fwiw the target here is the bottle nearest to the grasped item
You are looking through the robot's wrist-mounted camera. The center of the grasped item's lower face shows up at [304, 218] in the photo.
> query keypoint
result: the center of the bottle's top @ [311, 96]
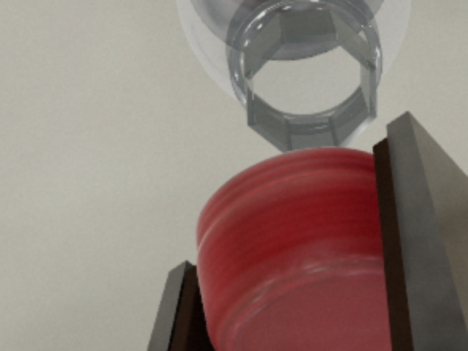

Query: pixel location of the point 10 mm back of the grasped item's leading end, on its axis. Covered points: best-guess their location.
[318, 277]
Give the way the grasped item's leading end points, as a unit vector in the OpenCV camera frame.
[-0.20, -0.68, 0.70]
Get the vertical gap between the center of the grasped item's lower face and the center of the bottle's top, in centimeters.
4.13
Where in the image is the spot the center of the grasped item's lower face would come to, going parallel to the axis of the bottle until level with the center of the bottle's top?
[290, 100]
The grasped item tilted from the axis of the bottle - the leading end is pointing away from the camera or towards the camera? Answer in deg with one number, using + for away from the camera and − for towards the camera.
-22
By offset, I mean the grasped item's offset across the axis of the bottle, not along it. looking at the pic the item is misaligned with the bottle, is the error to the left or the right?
to the left
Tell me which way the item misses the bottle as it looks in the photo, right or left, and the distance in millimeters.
Left, 3.9 millimeters
